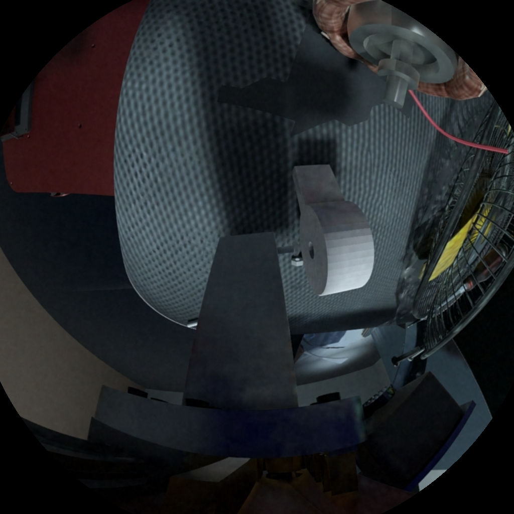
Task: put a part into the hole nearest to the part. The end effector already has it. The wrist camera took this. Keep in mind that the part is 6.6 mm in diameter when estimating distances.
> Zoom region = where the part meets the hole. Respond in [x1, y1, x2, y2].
[250, 190, 350, 290]
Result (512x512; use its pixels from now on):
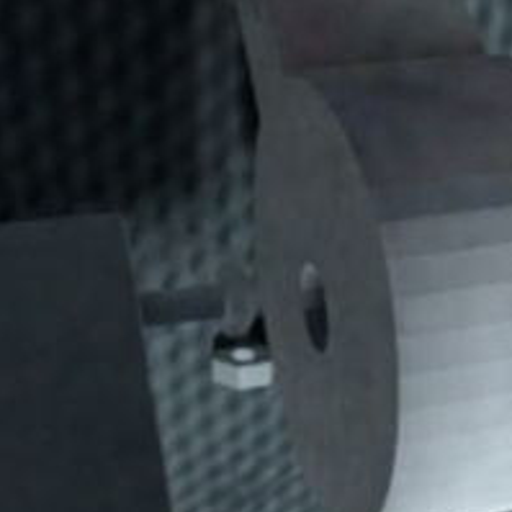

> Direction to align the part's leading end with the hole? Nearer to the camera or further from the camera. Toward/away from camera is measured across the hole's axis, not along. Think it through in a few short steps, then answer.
Leading end at (252, 296), hole at (314, 308)
Gap along the axis ≈ 4.7 mm
Pushed straight in, it lands at (302, 289)
Its miss has a component of 8.8 px further from the camera
Scale that way ≈ 3.01 px/mm
Offset = 8.8 / 3.01 = 2.9 mm
Answer: Nearer
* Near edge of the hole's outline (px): (327, 307)
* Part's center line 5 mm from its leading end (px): (197, 303)
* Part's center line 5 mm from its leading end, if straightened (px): (197, 304)
